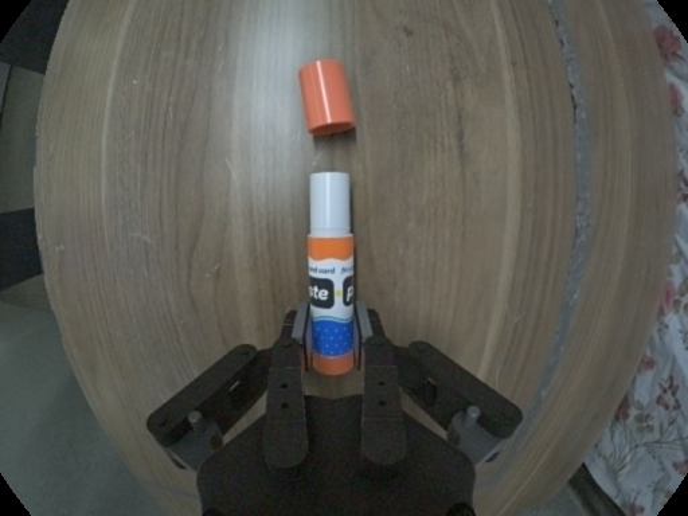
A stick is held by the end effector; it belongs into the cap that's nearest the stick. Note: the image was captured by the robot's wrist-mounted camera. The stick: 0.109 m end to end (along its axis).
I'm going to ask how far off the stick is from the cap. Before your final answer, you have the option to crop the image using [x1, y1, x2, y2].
[190, 110, 430, 350]
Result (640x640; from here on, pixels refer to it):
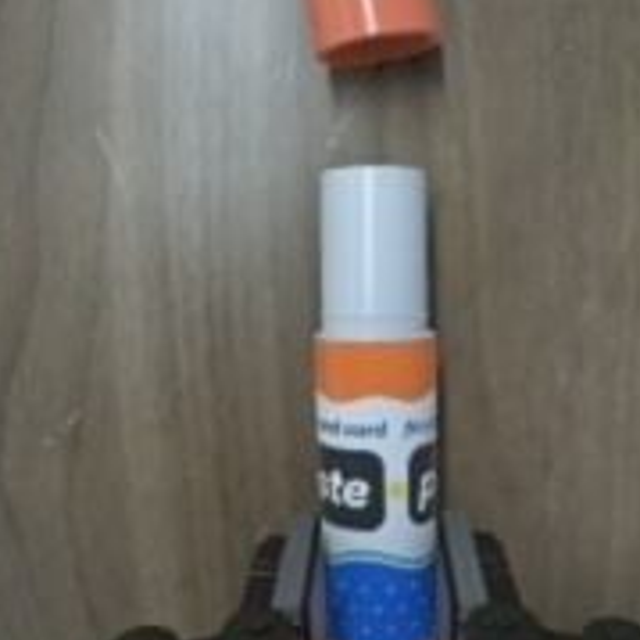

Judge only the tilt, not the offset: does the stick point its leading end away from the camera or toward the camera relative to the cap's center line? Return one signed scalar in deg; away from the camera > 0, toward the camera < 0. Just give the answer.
4

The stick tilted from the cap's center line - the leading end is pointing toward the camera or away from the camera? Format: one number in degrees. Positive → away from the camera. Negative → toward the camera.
4

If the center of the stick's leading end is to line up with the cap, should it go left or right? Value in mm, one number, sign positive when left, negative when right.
-5

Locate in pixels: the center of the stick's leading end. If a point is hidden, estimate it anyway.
[373, 173]

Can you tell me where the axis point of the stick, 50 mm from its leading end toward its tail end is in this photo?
[376, 425]

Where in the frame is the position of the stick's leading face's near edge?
[371, 166]

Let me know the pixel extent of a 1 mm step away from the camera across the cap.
1.1

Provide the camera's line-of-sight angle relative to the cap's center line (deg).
77 degrees

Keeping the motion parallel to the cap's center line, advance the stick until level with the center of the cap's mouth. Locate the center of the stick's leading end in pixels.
[351, 54]

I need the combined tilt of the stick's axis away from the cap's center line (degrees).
10 degrees
